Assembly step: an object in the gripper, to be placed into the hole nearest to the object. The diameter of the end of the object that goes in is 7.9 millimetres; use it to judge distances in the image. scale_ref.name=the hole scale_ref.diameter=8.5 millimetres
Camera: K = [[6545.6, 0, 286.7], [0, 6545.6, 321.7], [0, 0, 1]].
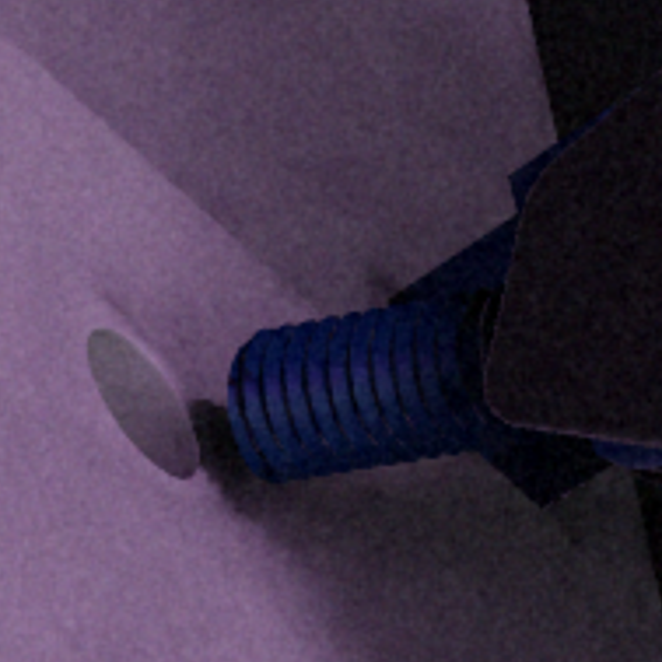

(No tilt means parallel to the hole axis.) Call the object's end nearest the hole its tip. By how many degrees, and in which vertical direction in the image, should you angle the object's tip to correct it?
20.2° down

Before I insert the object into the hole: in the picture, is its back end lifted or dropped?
Dropped
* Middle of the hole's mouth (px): (145, 401)
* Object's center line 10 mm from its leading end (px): (437, 377)
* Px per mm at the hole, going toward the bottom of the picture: 19.8
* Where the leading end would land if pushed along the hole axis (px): (203, 449)

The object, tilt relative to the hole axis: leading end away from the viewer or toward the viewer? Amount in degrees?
Away, 12.0 deg
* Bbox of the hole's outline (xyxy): [90, 328, 199, 475]
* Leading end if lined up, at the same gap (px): (208, 358)

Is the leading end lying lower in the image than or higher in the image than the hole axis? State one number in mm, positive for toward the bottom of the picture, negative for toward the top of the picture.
4

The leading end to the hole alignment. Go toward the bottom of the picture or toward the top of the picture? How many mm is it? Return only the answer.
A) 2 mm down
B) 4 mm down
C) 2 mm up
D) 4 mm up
D
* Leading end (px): (266, 407)
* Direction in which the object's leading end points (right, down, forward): [-0.85, 0.16, 0.50]

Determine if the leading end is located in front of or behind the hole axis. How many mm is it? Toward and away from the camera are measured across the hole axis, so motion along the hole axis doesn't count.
Behind, 3 mm

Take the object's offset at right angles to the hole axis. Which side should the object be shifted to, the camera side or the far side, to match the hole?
The camera side, 3 mm.
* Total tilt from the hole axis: 23.3 deg
